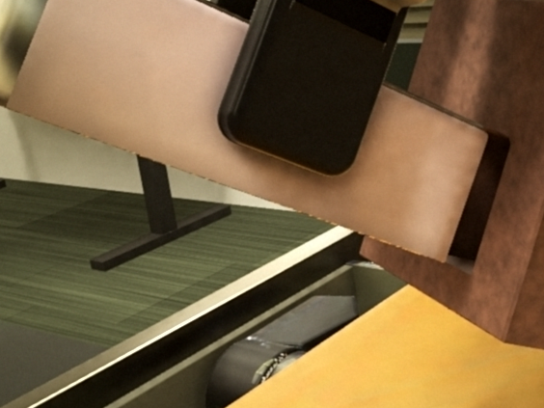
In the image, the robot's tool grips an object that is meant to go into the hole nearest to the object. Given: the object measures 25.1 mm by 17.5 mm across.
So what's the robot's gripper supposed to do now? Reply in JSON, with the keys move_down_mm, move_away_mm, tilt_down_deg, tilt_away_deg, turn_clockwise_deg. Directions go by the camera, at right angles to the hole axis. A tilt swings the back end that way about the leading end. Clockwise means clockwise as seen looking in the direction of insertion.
{"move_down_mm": -0.3, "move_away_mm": 2.1, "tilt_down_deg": 6, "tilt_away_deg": 0, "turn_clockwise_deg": 5}

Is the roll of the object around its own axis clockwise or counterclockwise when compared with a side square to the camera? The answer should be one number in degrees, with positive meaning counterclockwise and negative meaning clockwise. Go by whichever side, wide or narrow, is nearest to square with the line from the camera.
5

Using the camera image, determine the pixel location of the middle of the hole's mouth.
[466, 195]

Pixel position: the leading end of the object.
[452, 193]

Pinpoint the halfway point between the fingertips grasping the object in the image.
[252, 147]

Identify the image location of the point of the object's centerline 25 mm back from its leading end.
[335, 146]

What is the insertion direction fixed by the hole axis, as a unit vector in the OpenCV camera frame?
[0.83, 0.22, 0.51]

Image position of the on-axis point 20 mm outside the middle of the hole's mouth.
[373, 170]

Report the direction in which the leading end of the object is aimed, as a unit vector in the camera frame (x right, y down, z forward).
[0.80, 0.33, 0.51]

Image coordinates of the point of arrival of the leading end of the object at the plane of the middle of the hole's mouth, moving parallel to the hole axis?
[471, 198]
